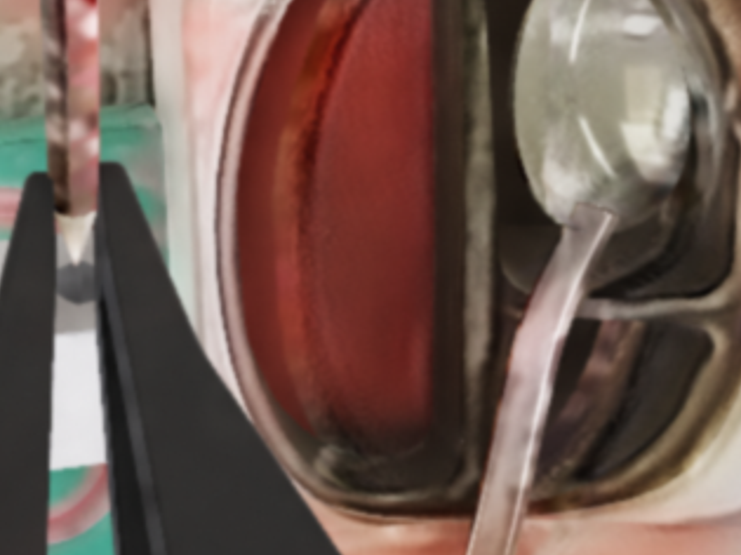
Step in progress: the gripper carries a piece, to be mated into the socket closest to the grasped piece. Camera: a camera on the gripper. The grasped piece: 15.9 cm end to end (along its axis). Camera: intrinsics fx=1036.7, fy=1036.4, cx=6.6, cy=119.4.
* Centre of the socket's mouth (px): (80, 282)
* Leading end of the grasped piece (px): (76, 263)
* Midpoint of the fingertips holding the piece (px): (72, 189)
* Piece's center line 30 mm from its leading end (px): (72, 89)
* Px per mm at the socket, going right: 6.3
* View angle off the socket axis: 39 degrees
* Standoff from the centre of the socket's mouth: 17 mm
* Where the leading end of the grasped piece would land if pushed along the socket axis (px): (75, 335)
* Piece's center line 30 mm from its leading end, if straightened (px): (78, 103)
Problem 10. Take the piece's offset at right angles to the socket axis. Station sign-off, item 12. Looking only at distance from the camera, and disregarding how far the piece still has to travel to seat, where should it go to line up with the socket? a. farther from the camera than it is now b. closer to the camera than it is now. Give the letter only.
a
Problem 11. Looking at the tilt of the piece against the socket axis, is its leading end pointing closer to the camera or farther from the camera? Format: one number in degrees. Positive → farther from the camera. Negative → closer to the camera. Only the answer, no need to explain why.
-5
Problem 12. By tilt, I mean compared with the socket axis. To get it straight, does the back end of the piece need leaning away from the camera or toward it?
Toward the camera
